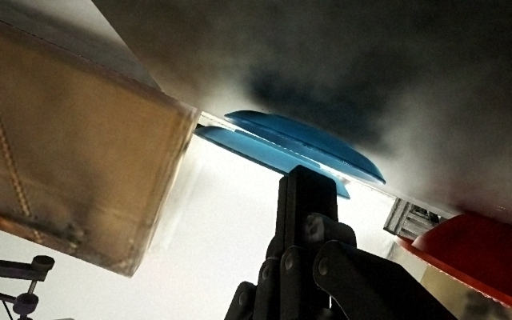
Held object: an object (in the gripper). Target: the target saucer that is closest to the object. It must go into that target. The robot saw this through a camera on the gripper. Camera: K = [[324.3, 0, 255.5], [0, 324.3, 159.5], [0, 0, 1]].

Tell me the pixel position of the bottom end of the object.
(277, 147)
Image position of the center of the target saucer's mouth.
(301, 150)
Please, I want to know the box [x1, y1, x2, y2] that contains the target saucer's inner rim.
[227, 118, 379, 183]
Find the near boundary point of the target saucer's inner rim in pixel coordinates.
(307, 146)
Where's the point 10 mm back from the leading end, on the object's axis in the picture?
(271, 162)
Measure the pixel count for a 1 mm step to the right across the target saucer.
1.7
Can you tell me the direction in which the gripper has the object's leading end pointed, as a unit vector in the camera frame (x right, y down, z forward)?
[0.39, -0.92, -0.03]
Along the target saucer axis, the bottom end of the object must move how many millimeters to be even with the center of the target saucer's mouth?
3.4 mm
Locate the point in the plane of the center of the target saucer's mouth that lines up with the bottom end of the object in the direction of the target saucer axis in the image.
(280, 141)
